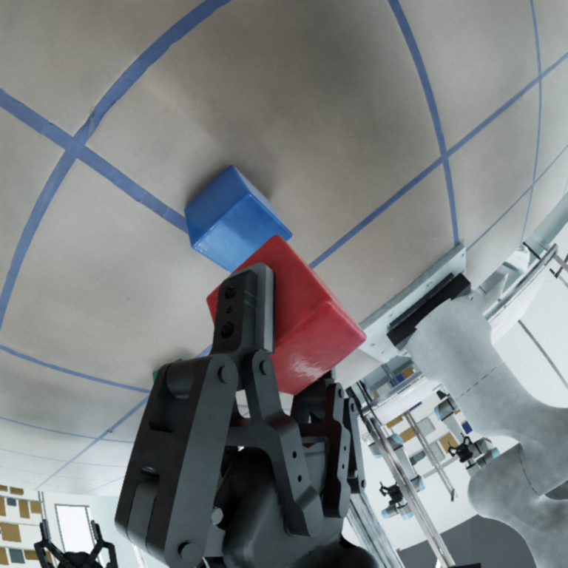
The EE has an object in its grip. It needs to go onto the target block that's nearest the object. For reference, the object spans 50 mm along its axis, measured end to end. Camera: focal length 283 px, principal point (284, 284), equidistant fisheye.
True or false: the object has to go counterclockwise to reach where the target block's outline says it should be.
True.
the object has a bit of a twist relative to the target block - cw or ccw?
cw
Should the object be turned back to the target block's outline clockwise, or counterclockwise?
counterclockwise
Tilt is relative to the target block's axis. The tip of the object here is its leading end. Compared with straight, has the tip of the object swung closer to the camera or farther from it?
farther
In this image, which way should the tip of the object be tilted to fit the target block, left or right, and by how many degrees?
Right, 4 degrees
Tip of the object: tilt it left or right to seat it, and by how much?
Right by 4°
